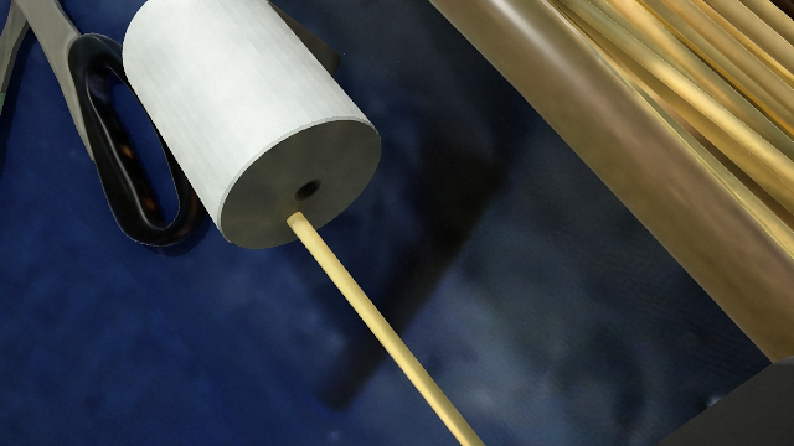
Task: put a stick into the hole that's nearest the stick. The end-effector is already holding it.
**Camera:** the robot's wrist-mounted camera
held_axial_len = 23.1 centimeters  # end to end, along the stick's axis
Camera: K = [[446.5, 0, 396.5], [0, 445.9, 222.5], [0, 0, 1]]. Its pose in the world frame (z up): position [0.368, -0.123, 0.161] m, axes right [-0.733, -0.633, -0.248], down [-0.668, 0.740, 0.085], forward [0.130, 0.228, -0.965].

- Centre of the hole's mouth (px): (307, 190)
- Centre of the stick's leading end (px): (293, 216)
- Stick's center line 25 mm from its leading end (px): (363, 303)
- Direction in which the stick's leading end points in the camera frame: [-0.64, -0.77, 0.07]
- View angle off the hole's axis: 60.0°
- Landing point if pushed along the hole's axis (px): (290, 212)
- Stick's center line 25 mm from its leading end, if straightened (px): (354, 305)
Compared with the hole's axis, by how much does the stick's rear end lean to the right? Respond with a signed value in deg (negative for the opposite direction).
3.7
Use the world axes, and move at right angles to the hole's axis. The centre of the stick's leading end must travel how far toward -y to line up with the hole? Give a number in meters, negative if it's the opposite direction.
0.0070
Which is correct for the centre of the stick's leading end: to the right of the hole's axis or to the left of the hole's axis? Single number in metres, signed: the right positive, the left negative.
-0.0060
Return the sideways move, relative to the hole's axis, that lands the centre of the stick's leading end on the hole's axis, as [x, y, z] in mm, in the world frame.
[-0.4, -7.0, 1.0]
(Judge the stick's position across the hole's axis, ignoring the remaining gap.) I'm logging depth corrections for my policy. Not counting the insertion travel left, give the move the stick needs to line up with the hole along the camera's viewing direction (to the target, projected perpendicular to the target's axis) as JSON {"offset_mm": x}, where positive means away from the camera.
{"offset_mm": -3.8}
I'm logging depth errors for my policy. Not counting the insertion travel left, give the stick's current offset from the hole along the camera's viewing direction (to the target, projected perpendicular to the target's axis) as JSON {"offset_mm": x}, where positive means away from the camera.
{"offset_mm": 3.8}
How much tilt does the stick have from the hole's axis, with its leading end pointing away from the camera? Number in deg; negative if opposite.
-15.2
